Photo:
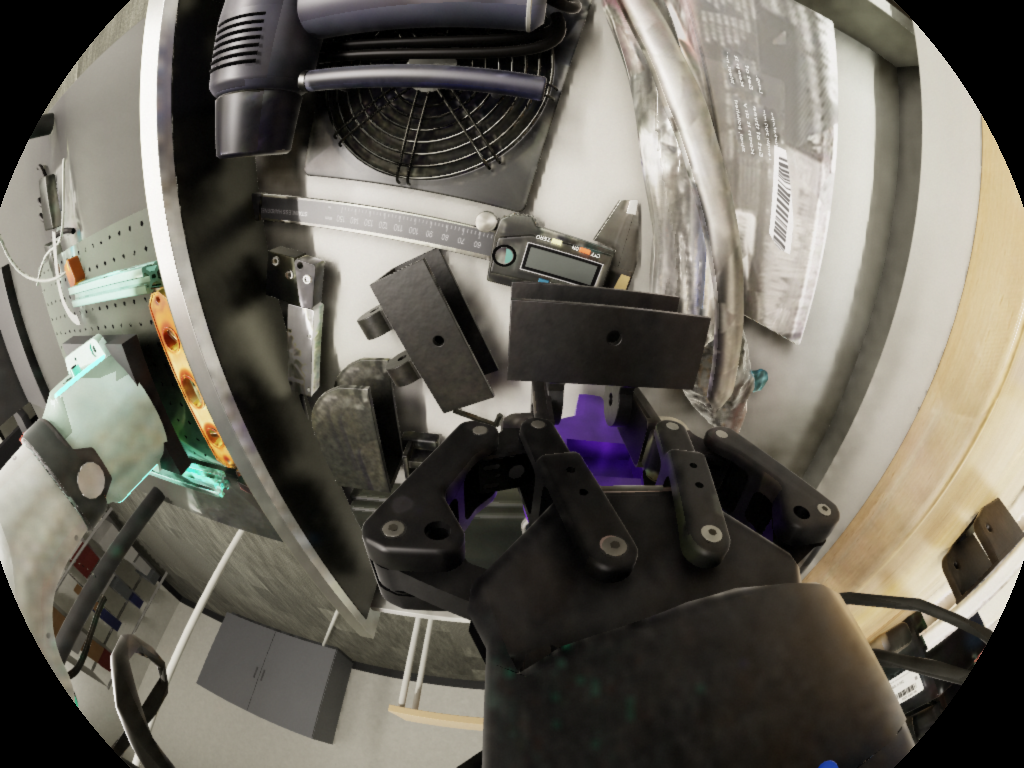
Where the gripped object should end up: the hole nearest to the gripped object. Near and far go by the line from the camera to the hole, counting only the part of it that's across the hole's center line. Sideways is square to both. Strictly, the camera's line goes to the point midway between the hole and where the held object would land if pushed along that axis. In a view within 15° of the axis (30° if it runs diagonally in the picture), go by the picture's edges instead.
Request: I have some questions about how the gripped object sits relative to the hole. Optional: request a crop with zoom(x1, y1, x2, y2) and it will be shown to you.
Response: zoom(420, 190, 730, 500)
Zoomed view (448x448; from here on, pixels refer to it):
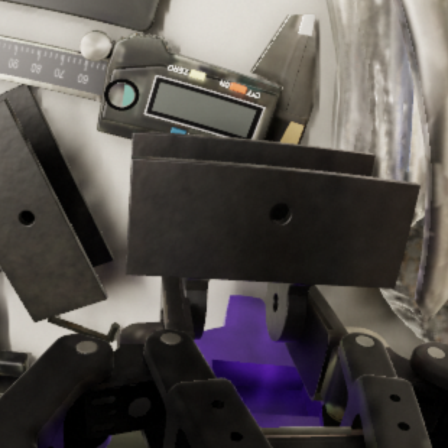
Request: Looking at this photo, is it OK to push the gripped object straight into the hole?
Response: Not yet. Swing the gripped object's back end 4 degrees right and 3 degrees closer to the camera, pivoting on its leading end. Move the gripped object 15.9 mm right and 7.0 mm farther from the camera. Then slide it straight in.
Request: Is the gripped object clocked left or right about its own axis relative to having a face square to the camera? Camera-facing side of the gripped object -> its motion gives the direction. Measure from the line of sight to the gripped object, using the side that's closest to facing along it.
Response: Right
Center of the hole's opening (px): (267, 388)
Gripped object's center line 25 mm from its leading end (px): (245, 262)
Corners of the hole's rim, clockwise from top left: (211, 359), (310, 367), (325, 417), (217, 410)
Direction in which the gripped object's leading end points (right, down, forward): [-0.06, 0.89, 0.45]
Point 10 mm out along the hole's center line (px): (274, 366)
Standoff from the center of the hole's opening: 22.5 mm
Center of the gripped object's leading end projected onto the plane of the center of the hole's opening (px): (219, 387)
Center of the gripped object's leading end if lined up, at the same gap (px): (284, 336)
